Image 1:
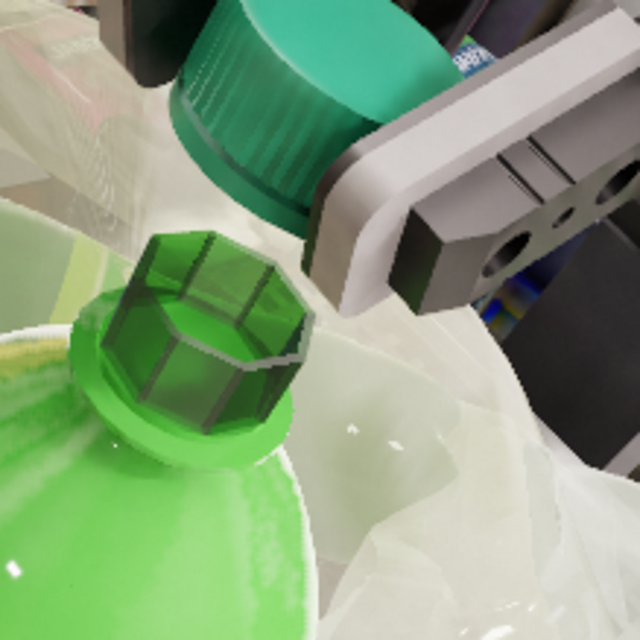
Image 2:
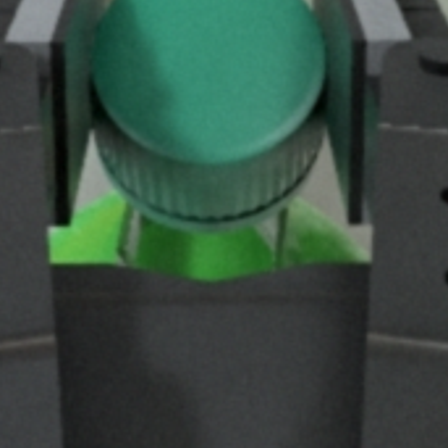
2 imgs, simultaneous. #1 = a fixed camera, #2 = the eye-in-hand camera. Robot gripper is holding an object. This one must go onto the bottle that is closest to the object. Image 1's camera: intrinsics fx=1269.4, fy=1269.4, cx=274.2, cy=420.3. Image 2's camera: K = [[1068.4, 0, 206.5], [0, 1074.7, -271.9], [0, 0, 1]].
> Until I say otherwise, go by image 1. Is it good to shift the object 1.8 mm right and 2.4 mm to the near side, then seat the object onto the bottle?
No. That move goes the wrong way. Tilt the object's back end 2.1° left, pivoting on its lower end. Move the object 1.8 mm right and 2.4 mm to the far side. Then guide it straight on.
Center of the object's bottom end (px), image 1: (291, 155)
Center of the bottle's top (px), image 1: (228, 296)
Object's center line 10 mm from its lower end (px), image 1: (334, 86)
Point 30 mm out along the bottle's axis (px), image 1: (334, 113)
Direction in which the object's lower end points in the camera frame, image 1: [-0.47, 0.63, 0.62]
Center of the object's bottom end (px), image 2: (208, 117)
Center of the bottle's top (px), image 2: (203, 228)
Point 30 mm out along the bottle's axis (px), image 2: (206, 111)
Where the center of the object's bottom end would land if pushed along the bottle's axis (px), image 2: (206, 209)
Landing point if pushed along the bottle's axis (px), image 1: (210, 299)
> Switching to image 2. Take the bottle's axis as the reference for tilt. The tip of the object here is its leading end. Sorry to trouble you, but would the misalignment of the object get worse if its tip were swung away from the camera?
Yes
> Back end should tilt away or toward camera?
away
